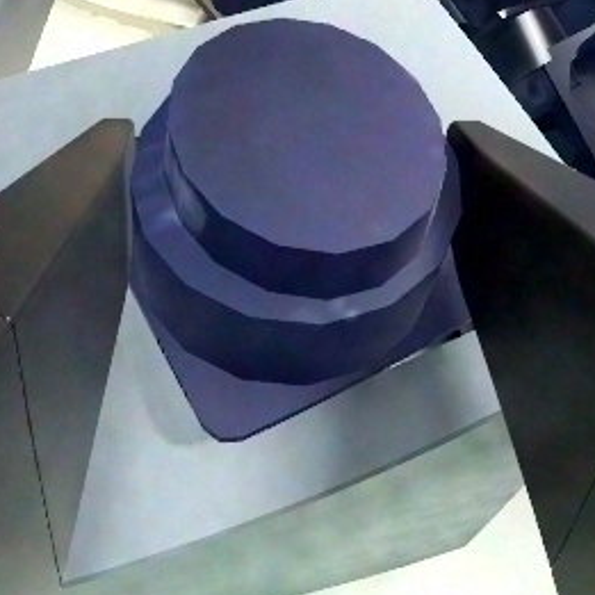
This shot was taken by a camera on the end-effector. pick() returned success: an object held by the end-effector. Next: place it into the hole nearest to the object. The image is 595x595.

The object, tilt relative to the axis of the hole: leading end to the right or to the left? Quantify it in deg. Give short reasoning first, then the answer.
Leading end at [285, 253]
20 mm back along its center line: [299, 169]
If it were straight, that would be at [297, 171]
The difference has a component of 1.7 px to the right
At about 8.34 px/mm, that's 1.7 / 8.34 = 0.2 mm
Its tail end leans asin(0.2 / 20) = 1° that way, so its leading end points to the left
Answer: 1° left
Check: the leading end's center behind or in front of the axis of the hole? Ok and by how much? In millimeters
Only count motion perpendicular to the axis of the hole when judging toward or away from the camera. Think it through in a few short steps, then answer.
Leading end at [285, 253], hole at [267, 240]
Gap along the axis ≈ 0.9 mm
Pushed straight in, it lands at [284, 256]
Its miss has a component of 13.6 px toward the viewer
Scale that way ≈ 6.13 px/mm
Offset = 13.6 / 6.13 = 2.2 mm
Answer: 2.2 mm in front
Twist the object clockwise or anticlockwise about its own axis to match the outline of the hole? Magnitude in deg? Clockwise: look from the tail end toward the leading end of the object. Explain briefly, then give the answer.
Across its leading end, its midline runs from [142, 314] to [410, 194]
Matched to the hole, that would run from [137, 302] to [417, 204]
So it's rolled about 5° anticlockwise
Answer: 5° clockwise
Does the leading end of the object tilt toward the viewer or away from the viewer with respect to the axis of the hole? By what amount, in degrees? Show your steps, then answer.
If it were straight, the object would be seen about 30° from end-on
It's seen about 31° from end-on
Its tail end leans 31 - 30 = 1° away from the viewer, so its leading end points toward the viewer
Answer: 1° toward
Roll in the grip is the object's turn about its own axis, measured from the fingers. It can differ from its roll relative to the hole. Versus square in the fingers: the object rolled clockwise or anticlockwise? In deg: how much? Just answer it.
27° anticlockwise
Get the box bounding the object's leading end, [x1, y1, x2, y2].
[82, 96, 495, 453]
